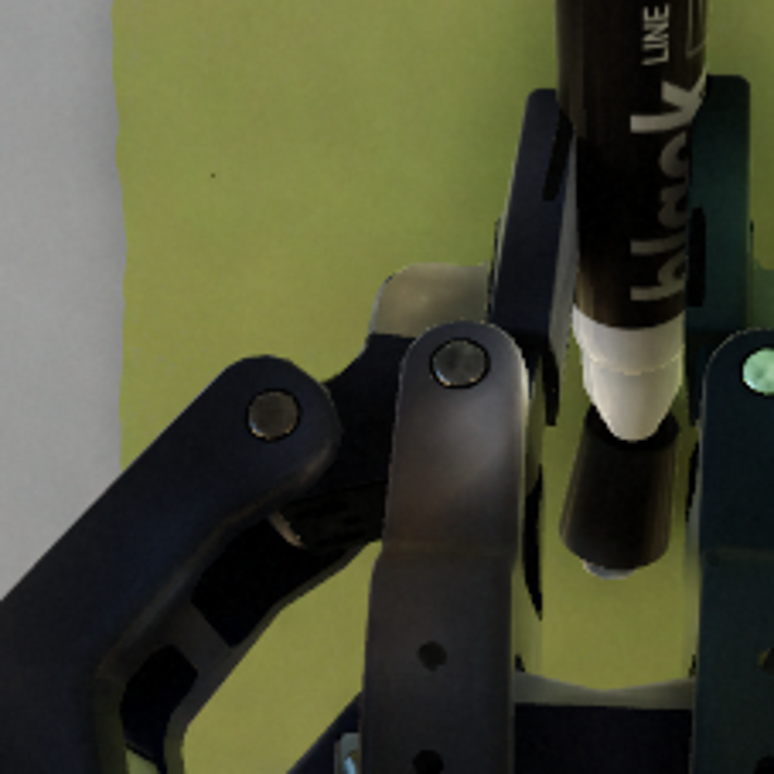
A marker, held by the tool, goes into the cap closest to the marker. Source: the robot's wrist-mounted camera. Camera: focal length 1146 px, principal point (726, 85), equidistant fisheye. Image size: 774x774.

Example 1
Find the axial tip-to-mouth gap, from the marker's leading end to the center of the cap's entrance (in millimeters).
3.0 mm
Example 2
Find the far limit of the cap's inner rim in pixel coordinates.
(636, 397)
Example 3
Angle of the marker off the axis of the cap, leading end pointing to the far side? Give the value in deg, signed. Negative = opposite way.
14
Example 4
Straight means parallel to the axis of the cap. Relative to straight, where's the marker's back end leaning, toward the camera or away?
It's leaning toward the camera.
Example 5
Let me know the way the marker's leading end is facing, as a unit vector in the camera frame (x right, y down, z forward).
[-0.05, 0.84, 0.54]
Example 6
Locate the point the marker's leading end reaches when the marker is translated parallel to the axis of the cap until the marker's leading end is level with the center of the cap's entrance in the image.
(630, 435)
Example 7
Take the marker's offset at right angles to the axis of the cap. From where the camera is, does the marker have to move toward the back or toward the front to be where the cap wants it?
back
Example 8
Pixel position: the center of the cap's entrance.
(631, 423)
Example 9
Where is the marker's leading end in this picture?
(633, 420)
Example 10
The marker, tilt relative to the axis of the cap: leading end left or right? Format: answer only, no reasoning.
right
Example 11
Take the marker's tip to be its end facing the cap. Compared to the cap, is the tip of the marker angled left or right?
Right.
